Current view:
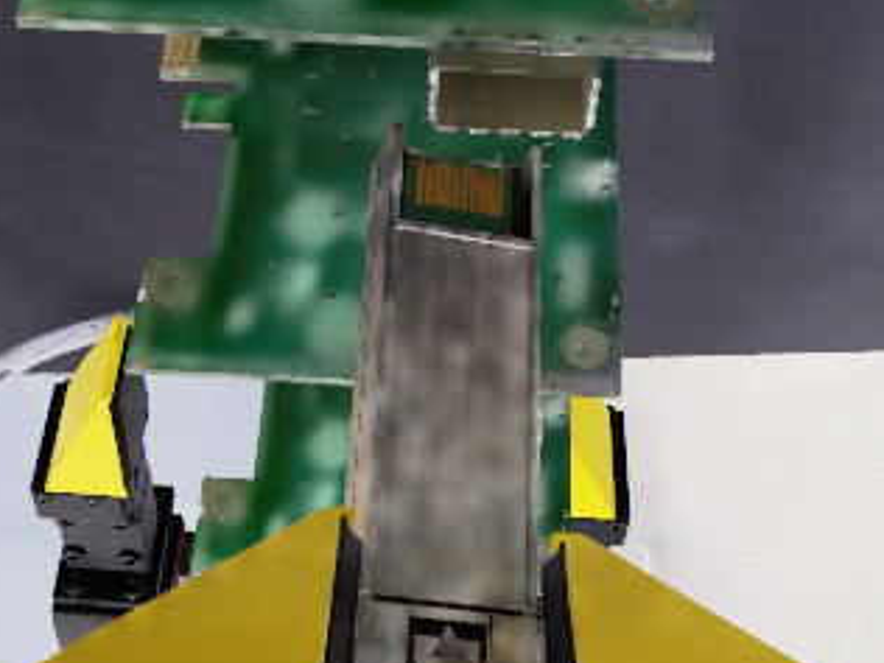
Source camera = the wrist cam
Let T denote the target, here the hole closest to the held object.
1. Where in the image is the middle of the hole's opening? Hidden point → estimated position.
(512, 101)

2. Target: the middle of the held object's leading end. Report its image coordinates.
(457, 148)

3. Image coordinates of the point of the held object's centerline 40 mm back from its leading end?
(434, 623)

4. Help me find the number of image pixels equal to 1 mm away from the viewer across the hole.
6.0

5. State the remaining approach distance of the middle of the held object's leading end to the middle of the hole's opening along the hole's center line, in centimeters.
0.63 cm

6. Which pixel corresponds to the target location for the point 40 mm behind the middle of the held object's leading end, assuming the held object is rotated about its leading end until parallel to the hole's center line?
(432, 614)

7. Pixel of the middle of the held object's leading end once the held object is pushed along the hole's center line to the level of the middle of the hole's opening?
(460, 89)

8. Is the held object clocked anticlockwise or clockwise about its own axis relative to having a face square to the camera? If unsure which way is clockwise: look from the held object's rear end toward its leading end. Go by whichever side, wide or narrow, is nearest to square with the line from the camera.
Clockwise

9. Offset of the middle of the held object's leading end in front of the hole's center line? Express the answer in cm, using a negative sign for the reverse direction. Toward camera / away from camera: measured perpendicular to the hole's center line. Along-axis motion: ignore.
0.16

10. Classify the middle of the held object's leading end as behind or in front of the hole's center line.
In front

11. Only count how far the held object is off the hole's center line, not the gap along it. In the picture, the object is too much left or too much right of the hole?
Too much left

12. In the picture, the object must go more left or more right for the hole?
More right

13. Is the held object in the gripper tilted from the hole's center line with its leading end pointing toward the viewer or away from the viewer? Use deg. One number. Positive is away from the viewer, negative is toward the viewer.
-3.4

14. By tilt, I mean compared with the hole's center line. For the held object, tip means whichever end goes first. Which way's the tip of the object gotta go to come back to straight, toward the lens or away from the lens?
Away

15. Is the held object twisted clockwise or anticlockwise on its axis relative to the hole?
Clockwise

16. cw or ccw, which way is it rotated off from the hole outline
cw
